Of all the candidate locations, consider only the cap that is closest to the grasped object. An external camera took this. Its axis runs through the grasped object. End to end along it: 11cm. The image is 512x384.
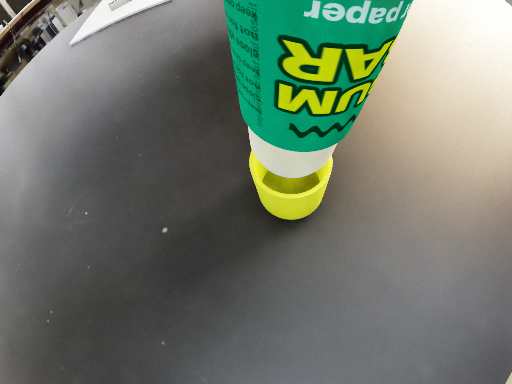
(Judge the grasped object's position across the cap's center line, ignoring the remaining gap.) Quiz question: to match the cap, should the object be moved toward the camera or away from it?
Toward it
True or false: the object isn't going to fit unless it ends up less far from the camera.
True
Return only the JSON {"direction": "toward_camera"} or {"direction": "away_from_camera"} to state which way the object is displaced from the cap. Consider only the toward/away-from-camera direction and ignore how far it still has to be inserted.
{"direction": "away_from_camera"}
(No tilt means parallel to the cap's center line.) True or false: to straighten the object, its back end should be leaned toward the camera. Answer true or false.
false
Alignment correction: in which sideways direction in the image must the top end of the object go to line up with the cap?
Left
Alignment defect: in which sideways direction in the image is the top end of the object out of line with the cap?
Right
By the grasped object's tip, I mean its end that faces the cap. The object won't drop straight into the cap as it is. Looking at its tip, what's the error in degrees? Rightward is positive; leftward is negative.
-5°
